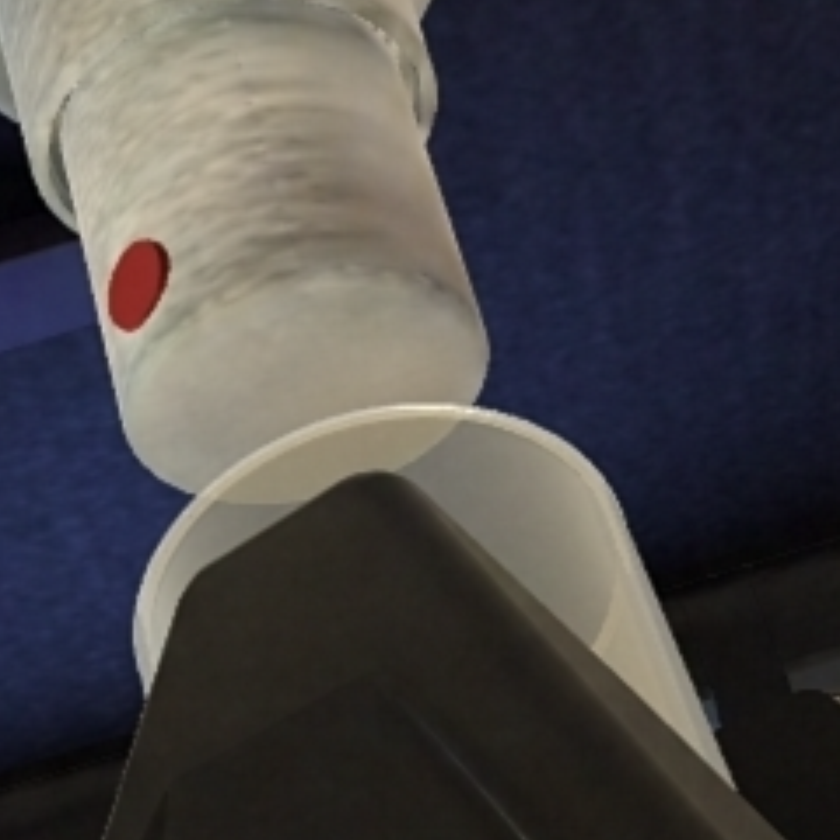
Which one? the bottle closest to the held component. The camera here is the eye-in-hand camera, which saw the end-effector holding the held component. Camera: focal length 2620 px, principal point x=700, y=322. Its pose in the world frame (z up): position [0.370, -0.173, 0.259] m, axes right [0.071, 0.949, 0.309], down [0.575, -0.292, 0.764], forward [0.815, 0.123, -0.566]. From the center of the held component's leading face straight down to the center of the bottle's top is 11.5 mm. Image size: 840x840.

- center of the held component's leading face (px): x=388, y=604
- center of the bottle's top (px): x=312, y=402
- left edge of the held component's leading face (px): x=142, y=679
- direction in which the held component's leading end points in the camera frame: [-0.29, -0.56, 0.77]
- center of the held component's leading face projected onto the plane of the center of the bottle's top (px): x=329, y=402

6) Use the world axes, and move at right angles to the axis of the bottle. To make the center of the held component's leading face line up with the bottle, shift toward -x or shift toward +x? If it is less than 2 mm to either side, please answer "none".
none

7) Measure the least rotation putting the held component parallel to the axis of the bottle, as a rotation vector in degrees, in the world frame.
[1, 17, 0]

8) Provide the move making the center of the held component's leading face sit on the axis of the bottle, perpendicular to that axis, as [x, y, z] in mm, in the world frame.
[-0.4, -0.7, 0.0]

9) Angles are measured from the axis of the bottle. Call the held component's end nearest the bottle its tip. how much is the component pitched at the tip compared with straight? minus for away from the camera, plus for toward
-16.7°

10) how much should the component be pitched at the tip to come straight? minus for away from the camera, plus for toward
+16.7°

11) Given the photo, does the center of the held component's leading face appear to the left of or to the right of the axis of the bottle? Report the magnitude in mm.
right, 1 mm

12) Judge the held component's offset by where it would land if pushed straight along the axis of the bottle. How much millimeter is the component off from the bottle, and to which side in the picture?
1 mm to the right
